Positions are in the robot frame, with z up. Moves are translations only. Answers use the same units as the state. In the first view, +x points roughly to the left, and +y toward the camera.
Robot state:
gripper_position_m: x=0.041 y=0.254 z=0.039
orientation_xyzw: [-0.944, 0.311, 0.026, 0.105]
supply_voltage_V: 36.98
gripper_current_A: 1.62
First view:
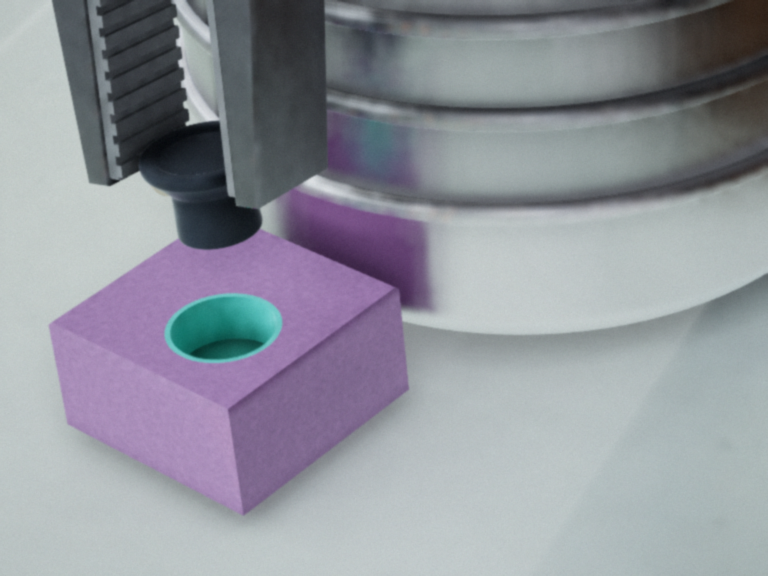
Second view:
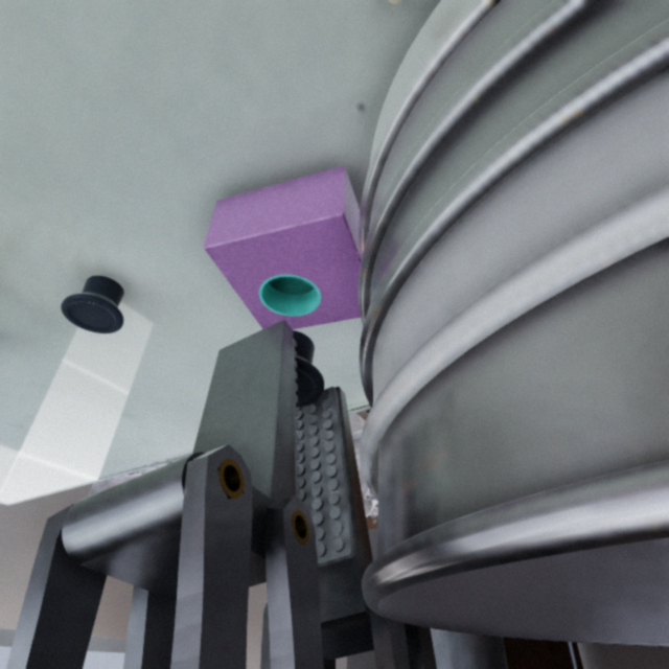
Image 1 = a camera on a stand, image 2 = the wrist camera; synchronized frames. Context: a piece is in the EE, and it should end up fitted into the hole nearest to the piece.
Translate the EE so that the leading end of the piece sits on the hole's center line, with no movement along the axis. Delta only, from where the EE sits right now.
x=0.002 y=0.001 z=0.000
